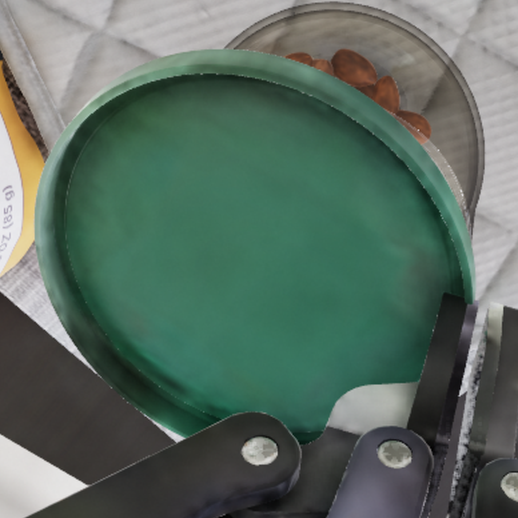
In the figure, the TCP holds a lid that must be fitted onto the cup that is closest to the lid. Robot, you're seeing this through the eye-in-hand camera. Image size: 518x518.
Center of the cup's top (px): [318, 246]
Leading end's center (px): [254, 271]
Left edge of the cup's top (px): [164, 205]
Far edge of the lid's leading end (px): [223, 428]
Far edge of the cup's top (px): [281, 376]
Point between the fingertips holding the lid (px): [474, 338]
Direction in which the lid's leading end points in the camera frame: [0.21, -0.51, 0.83]
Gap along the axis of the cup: 21.2 mm
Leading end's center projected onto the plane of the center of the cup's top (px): [267, 234]
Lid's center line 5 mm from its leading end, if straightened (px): [250, 281]

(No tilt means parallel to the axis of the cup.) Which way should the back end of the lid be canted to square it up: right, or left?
It should be canted right.

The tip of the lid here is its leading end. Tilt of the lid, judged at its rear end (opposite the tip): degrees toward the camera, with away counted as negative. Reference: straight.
-12.1°

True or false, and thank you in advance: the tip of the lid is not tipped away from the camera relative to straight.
True

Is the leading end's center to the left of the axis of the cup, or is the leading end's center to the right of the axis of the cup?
Left
